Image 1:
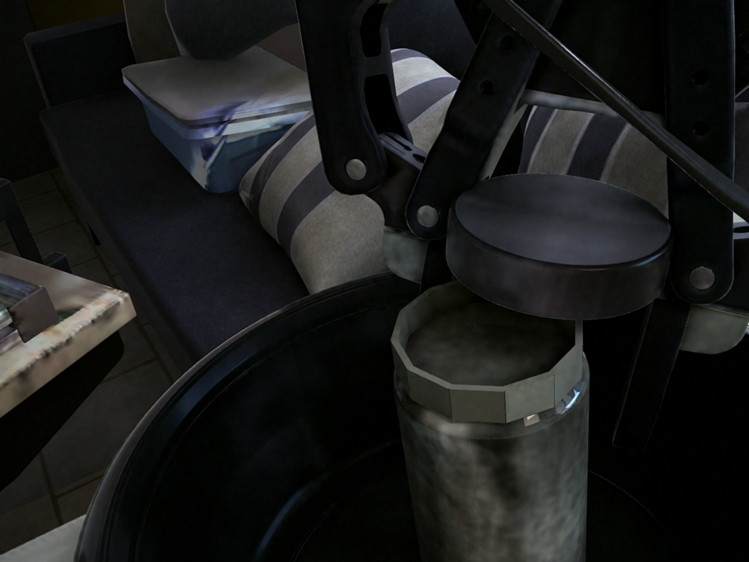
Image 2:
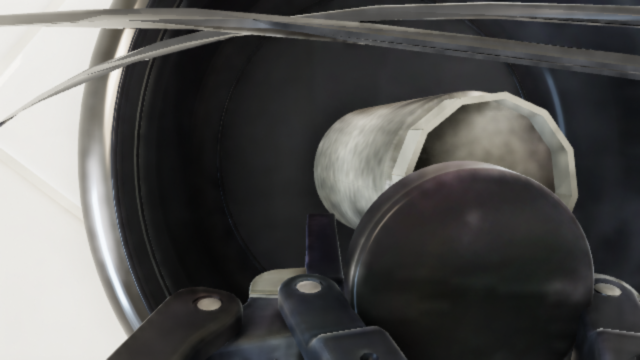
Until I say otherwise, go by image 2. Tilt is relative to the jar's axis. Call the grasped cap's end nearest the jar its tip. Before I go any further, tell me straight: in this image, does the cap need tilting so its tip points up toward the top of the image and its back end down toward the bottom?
No
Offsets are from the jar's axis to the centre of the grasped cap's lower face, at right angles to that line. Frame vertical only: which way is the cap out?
Toward the bottom
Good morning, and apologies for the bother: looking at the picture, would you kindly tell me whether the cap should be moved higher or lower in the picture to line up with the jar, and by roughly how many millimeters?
Higher, by 18.8 mm
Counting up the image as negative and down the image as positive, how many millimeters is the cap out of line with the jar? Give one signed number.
+18.8 mm
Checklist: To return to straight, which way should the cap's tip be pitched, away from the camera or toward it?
The tip should be pitched 5° toward the camera.
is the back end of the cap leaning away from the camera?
no
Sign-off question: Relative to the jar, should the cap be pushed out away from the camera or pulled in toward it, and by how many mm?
Out away from the camera, 5.0 mm
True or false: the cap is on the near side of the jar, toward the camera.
True
